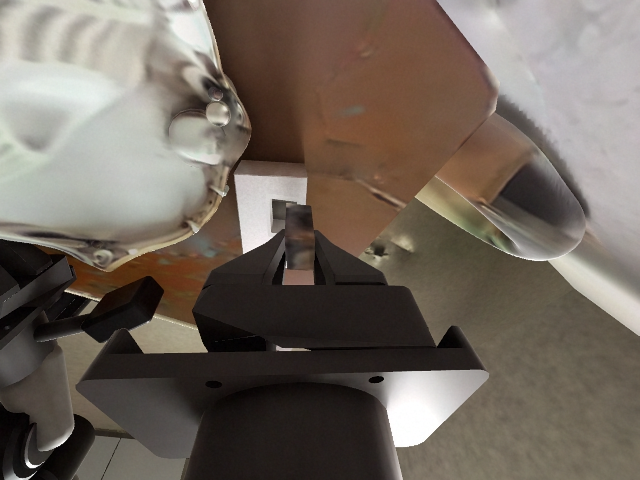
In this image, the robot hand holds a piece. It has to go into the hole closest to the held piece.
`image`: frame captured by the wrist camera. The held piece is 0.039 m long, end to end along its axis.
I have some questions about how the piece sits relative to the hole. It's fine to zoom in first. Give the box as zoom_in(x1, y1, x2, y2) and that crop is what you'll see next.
zoom_in(230, 160, 350, 280)
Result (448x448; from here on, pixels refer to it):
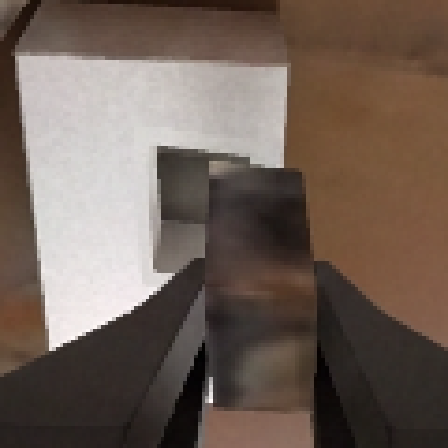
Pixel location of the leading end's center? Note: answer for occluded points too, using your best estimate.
[255, 228]
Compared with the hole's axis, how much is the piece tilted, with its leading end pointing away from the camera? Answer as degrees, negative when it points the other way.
2
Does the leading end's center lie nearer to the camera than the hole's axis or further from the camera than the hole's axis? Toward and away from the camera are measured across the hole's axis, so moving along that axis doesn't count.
nearer
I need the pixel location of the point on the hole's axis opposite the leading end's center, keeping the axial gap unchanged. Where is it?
[200, 250]
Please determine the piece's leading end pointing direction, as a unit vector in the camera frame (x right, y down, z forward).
[-0.11, -0.53, 0.84]
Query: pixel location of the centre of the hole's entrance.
[201, 216]
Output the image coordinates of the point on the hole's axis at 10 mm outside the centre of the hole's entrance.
[200, 240]
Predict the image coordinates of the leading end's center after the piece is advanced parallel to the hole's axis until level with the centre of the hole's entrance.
[253, 195]
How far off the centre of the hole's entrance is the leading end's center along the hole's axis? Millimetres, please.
13.8 mm
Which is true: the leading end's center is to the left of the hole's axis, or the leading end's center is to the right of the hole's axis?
right
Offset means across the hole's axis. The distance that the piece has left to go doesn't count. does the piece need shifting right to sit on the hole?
no
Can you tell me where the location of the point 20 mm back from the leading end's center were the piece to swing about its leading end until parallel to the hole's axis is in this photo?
[259, 283]
